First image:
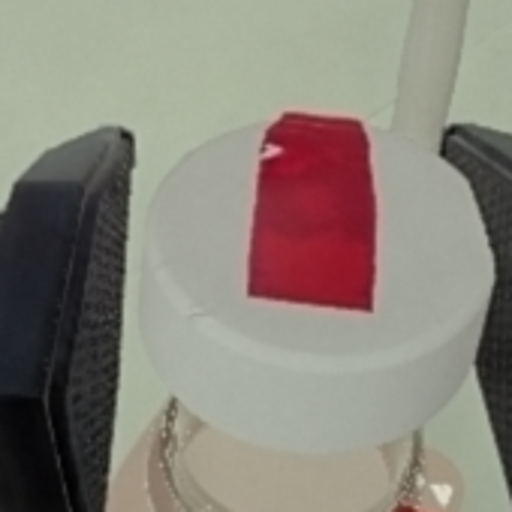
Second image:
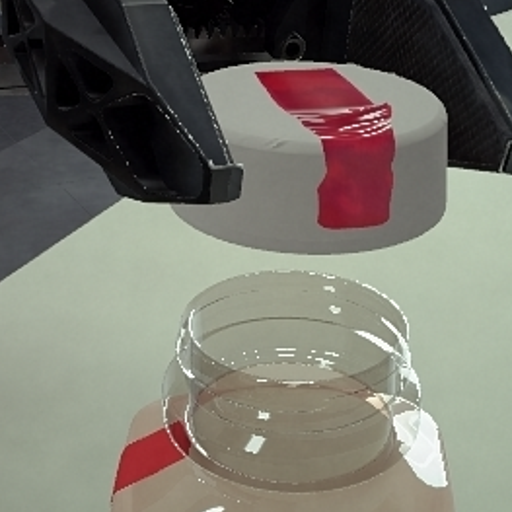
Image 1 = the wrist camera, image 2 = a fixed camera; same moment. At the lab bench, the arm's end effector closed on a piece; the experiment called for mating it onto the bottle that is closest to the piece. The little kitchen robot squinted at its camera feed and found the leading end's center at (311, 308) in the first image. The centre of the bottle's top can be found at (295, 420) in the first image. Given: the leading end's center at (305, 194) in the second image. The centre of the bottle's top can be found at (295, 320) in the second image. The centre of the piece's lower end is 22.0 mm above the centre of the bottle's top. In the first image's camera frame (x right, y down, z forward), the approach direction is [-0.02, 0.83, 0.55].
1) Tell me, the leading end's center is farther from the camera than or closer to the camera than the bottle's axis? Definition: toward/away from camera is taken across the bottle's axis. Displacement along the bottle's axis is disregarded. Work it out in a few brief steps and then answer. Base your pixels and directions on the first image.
The first image: leading end at (311, 308), bottle at (295, 420)
The second image: leading end at (305, 194), bottle at (295, 320)
Let g be the gap along the axis, d the offset away from the first image's camera, and s the offset to the right in the first image
s ≈ -0.2 mm
In the first image it looks 13.3 mm out along the axis: 0.54 g + 0.84 d = 13.3
In the second image it looks 18.2 mm out along the axis: 0.87 g - 0.49 d - 0.12 s = 18.2
Solving: g = 21.9 mm, d = 1.8 mm
Answer: Farther
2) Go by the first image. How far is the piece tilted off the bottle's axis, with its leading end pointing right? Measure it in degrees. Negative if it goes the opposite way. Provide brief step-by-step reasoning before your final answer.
Leading end at (311, 308)
10 mm back along its center line: (320, 250)
If it were straight, that would be at (320, 249)
The difference has a component of 0.1 px left
At about 9.14 px/mm, that's 0.1 / 9.14 = 0.0 mm
Its back end leans asin(0.0 / 10) = 0° that way
Answer: 0
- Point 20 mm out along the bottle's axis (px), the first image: (310, 329)
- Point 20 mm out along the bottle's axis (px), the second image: (301, 202)
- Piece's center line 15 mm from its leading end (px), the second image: (310, 95)
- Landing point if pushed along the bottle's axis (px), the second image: (298, 326)
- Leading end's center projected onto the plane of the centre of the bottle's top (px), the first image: (295, 410)
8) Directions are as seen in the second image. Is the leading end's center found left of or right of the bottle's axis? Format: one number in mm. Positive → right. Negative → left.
+0.6
